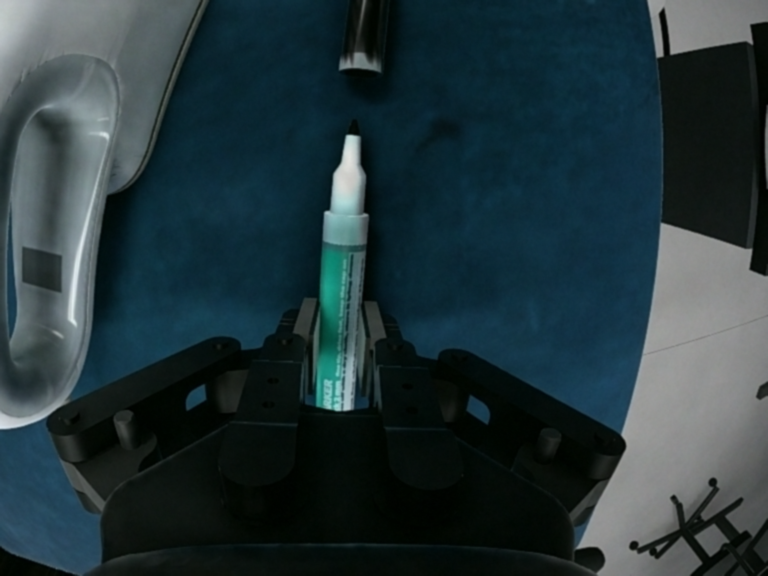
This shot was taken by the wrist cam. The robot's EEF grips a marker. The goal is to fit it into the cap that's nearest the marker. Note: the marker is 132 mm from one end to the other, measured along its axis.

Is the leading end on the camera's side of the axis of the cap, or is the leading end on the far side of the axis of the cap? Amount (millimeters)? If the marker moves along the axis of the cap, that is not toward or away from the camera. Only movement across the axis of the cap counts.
camera's side, 2.3 mm
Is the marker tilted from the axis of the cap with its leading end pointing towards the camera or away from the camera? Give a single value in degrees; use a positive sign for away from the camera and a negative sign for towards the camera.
1
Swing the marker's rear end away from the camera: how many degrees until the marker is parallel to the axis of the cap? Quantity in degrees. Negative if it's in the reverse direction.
1
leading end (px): (354, 119)
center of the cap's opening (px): (360, 73)
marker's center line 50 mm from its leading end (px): (343, 256)
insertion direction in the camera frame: [0.10, -0.95, -0.30]
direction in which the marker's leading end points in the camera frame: [0.09, -0.95, -0.29]
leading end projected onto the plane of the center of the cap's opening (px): (359, 72)
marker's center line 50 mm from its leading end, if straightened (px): (343, 255)
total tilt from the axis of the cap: 1 deg
